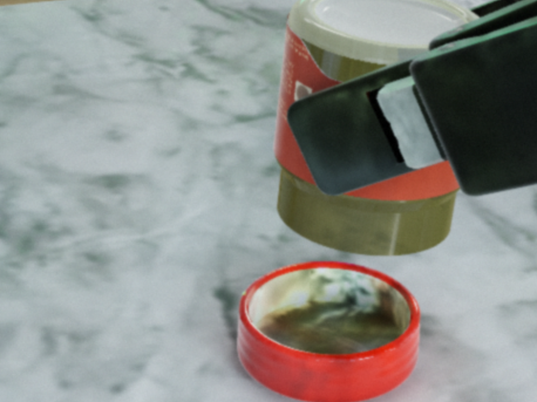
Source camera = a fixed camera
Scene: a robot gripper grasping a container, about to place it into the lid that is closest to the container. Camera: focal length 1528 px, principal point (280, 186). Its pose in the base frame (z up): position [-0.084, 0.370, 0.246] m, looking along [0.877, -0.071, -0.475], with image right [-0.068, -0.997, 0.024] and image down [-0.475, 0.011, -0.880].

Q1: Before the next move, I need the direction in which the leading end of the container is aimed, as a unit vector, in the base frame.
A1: [-0.04, 0.08, -1.00]
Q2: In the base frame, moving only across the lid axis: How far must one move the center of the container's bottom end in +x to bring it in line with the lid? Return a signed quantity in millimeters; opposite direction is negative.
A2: +5
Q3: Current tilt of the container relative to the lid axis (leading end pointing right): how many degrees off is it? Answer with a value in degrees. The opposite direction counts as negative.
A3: -4
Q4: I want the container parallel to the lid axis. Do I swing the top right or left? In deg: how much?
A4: left, 4°
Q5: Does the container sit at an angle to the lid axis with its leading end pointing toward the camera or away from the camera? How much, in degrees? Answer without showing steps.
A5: toward, 3°
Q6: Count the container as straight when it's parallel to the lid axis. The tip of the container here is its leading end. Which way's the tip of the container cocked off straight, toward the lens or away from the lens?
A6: Toward
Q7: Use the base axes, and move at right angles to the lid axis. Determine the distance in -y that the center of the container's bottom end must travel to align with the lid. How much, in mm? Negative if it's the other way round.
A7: -6
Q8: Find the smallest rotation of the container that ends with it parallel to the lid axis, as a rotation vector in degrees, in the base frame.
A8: [-5, -2, 0]
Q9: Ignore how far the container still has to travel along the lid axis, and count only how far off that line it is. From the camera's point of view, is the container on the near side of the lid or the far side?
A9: The near side.
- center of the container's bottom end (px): (363, 214)
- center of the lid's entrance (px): (329, 306)
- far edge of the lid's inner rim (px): (332, 263)
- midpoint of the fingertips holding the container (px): (348, 118)
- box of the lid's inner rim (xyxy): [246, 263, 413, 354]
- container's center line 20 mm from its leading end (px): (375, 135)
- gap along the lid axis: 28 mm
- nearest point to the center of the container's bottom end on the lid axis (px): (334, 205)
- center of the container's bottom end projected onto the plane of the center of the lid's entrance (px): (357, 316)
